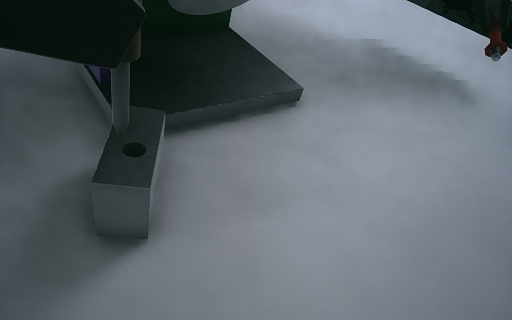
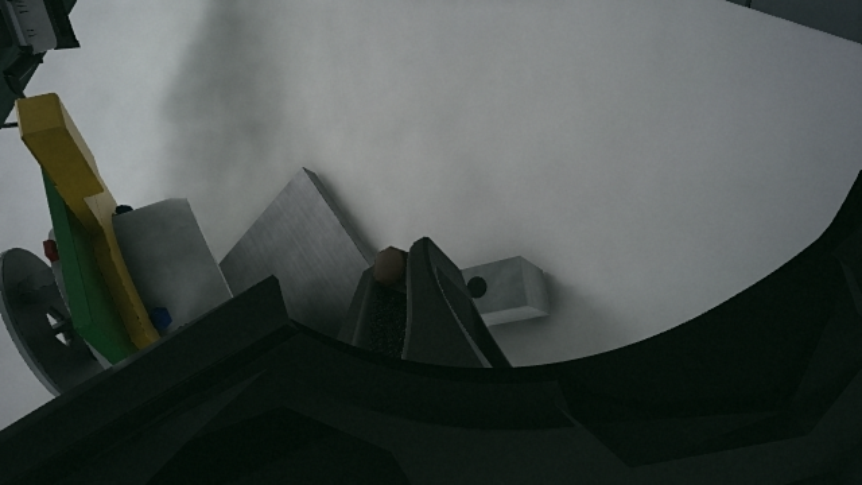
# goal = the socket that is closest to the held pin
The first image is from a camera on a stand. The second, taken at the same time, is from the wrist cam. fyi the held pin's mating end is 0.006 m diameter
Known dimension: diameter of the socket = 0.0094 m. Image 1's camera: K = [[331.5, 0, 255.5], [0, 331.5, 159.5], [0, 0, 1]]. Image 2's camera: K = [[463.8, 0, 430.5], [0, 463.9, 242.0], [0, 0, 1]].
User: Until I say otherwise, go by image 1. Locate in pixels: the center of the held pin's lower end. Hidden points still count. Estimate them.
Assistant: (120,133)
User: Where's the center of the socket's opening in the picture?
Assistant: (134,149)
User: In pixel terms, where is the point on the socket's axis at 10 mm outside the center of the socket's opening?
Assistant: (134,131)
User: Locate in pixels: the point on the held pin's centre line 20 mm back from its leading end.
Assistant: (120,90)
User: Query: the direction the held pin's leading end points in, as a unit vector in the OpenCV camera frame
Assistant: [-0.26, 0.71, 0.65]
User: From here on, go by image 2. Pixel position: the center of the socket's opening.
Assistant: (476,287)
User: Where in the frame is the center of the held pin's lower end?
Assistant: (470,296)
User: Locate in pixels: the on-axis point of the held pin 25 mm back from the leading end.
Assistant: (441,286)
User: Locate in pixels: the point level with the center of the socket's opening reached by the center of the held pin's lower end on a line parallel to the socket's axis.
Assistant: (478,299)
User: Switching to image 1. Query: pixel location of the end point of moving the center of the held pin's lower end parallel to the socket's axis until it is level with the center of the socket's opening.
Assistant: (121,148)
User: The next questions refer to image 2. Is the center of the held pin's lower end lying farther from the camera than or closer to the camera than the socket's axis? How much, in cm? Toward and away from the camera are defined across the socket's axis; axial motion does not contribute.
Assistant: 0.24 cm closer
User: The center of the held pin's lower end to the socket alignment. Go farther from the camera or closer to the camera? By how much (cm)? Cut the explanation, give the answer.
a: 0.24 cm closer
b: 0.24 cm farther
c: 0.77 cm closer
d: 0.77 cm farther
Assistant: b
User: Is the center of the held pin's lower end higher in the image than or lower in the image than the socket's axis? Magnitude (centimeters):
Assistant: 0.45 cm lower
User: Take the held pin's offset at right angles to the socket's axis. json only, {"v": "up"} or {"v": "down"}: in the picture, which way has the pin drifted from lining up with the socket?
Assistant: {"v": "down"}
